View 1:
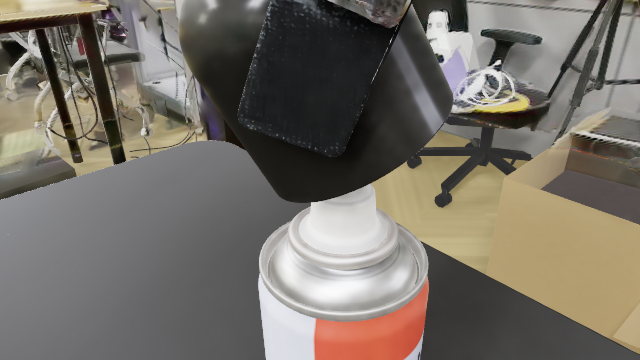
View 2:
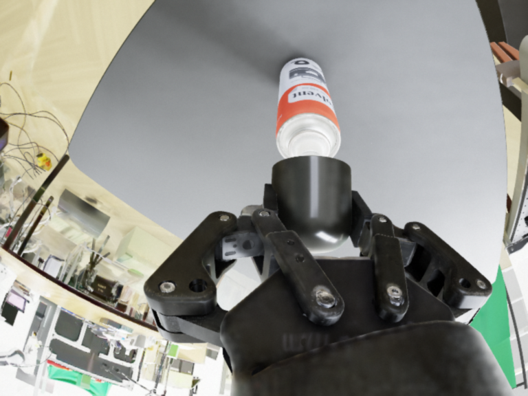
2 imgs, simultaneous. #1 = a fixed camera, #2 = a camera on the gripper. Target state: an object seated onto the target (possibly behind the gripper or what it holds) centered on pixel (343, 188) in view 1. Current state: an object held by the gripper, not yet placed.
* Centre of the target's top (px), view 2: (310, 160)
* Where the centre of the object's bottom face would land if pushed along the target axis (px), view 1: (356, 187)
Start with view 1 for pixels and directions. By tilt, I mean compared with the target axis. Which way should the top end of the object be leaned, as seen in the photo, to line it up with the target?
Right
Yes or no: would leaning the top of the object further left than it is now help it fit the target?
no
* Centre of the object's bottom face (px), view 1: (357, 136)
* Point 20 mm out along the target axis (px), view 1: (343, 120)
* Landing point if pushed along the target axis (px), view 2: (310, 156)
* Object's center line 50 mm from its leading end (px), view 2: (309, 247)
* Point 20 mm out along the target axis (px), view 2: (311, 180)
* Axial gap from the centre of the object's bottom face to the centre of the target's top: 15.2 mm
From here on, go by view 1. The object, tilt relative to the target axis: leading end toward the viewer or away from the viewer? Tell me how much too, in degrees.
Away, 3.4°
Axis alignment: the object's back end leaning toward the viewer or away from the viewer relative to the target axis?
Toward
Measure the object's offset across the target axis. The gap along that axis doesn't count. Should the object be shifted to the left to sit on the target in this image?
Yes
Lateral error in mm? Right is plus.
3.8 mm
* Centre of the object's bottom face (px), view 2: (311, 170)
